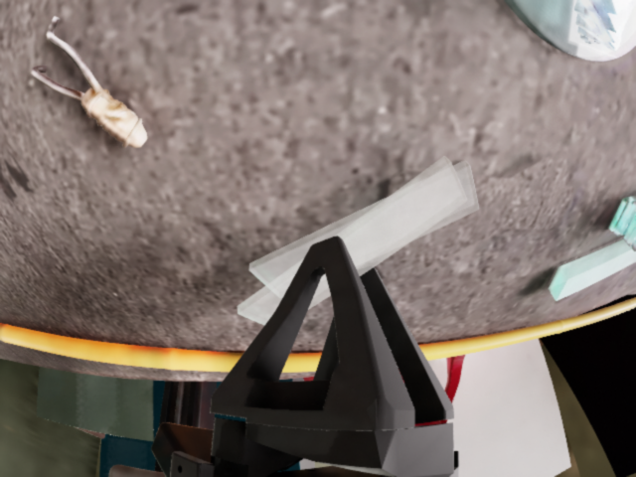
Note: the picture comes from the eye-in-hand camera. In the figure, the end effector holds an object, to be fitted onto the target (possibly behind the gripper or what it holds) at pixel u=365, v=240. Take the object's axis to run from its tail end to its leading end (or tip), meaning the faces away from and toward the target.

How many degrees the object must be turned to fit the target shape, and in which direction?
9° clockwise
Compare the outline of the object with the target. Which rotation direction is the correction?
Clockwise
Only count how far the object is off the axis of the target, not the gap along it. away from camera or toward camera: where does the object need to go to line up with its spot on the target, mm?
away from camera, 2.8 mm
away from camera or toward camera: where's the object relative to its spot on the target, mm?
toward camera, 2.8 mm
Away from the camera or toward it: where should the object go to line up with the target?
Away from it
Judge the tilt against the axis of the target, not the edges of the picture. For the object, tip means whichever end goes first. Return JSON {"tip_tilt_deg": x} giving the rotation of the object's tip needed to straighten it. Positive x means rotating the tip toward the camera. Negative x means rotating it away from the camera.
{"tip_tilt_deg": -4}
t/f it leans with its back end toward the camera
false
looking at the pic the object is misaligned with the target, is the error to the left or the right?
to the left
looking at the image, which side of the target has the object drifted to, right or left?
left
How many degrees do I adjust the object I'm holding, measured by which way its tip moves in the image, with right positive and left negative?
8°
